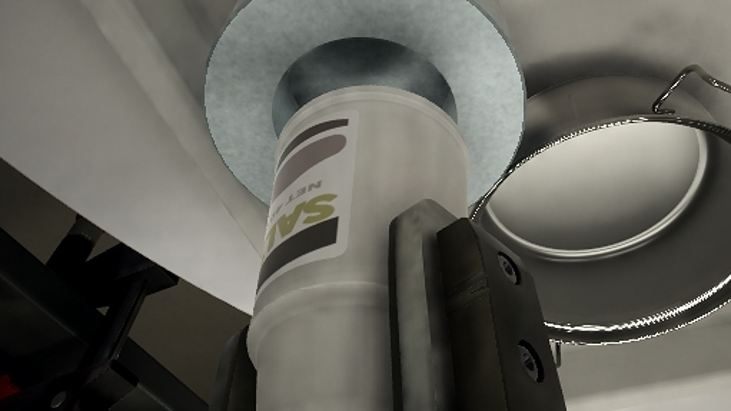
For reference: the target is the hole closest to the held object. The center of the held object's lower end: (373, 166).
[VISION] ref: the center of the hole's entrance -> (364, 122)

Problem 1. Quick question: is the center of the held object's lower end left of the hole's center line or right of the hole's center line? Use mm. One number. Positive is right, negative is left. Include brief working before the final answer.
Leading end at (373, 166), hole at (364, 122)
Gap along the axis ≈ 14.5 mm
Pushed straight in, it lands at (375, 132)
Its miss has a component of 11.8 px right
Scale that way ≈ 3.93 px/mm
Offset = 11.8 / 3.93 = 3.0 mm
=> 3.0
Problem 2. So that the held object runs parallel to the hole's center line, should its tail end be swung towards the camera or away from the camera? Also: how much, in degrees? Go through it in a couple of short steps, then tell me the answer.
If it were straight, the held object would be seen about 38° from end-on
It's seen about 40° from end-on
Its tail end leans 40 - 38 = 2° away from the camera, so its leading end points towards the camera
=> Towards, 2°
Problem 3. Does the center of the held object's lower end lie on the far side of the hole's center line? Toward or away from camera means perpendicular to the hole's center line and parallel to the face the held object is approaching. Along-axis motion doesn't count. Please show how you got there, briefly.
Leading end at (373, 166), hole at (364, 122)
Gap along the axis ≈ 14.5 mm
Pushed straight in, it lands at (375, 132)
Its miss has a component of 8.8 px away from the camera
Scale that way ≈ 3.26 px/mm
Offset = 8.8 / 3.26 = 2.7 mm
=> Yes
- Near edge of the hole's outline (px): (371, 37)
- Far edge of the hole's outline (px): (359, 192)
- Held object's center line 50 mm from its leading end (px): (359, 354)
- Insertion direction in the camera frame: [0.01, -0.59, 0.80]
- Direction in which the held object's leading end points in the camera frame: [0.02, -0.62, 0.78]
